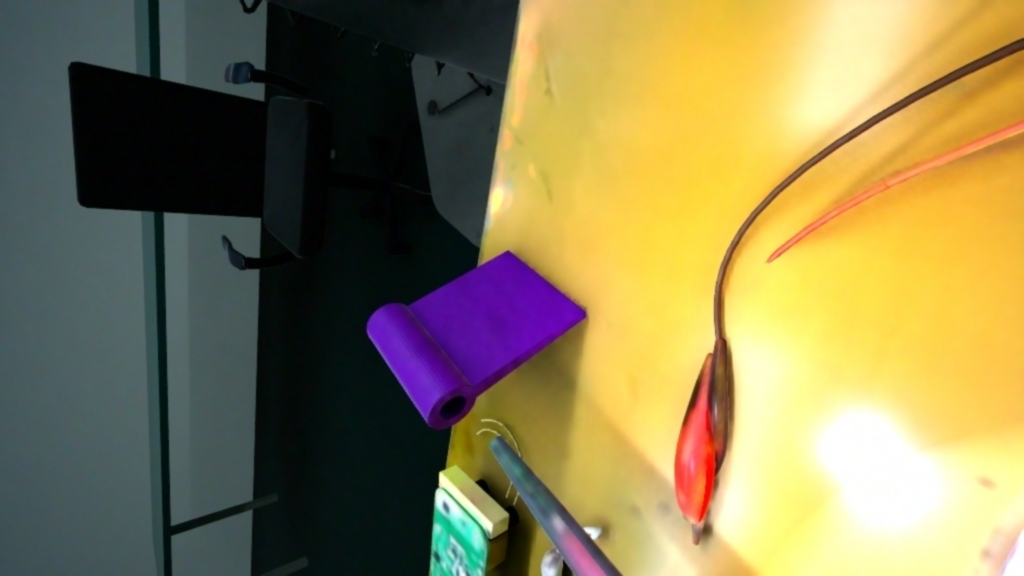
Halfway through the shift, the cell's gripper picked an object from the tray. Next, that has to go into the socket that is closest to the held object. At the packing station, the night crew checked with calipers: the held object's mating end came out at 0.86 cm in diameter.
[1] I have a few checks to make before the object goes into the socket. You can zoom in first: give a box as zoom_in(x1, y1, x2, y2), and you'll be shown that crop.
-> zoom_in(400, 350, 570, 520)
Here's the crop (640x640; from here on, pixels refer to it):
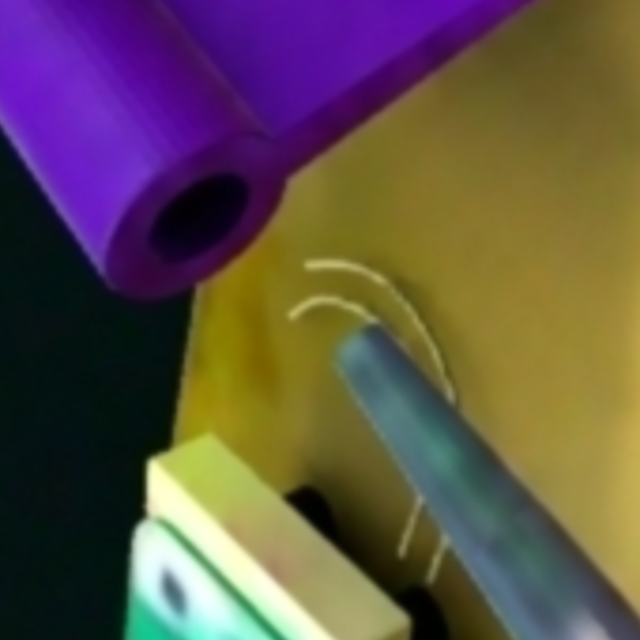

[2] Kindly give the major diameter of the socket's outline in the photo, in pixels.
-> 121 px

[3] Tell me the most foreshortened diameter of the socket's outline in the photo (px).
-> 63 px

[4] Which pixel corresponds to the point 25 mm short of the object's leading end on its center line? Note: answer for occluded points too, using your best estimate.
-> [547, 590]

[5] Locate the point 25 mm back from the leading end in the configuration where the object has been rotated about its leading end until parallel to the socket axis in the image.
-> [542, 582]

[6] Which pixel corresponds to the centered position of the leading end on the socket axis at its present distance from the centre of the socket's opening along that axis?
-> [321, 384]

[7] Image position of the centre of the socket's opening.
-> [199, 219]

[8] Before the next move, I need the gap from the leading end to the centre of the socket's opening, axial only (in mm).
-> 20.6 mm

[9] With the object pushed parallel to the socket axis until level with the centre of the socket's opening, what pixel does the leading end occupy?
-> [232, 182]

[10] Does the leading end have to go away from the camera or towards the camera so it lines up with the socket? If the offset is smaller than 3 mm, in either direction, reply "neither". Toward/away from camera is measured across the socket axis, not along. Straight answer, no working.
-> neither

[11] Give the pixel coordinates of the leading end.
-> [357, 343]

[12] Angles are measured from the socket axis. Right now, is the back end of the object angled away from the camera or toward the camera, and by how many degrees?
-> Away from the camera, 6.9 degrees

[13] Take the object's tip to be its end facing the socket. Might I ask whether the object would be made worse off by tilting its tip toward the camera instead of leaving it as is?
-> Yes
